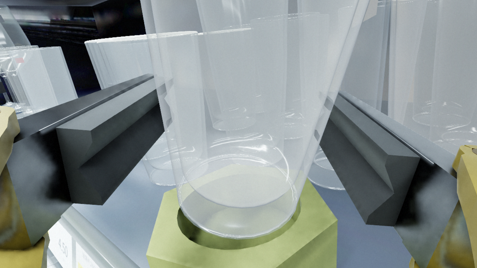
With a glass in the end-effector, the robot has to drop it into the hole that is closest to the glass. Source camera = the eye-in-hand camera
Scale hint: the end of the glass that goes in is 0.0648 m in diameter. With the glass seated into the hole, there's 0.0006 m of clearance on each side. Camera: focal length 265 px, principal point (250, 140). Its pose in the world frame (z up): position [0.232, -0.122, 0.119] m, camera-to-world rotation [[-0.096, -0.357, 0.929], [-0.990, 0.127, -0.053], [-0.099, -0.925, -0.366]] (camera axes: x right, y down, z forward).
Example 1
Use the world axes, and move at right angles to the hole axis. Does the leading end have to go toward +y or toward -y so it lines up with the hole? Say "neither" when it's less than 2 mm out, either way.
neither
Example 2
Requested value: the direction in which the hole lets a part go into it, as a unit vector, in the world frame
[0.00, 0.00, -1.00]
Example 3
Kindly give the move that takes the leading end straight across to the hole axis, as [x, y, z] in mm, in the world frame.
[0.4, 0.5, 0.0]
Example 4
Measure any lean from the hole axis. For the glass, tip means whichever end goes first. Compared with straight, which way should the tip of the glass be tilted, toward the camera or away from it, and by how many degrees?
Toward the camera, 12°
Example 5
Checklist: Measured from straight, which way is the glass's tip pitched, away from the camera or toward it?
The tip is pitched 12° away from the camera.
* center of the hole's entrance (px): (239, 203)
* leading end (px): (238, 191)
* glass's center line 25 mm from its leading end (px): (241, 152)
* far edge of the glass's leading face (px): (235, 156)
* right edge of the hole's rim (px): (298, 194)
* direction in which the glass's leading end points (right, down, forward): [-0.08, 0.84, 0.54]
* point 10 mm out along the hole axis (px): (237, 187)
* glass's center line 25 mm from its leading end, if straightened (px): (232, 148)
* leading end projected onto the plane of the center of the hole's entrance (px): (240, 203)
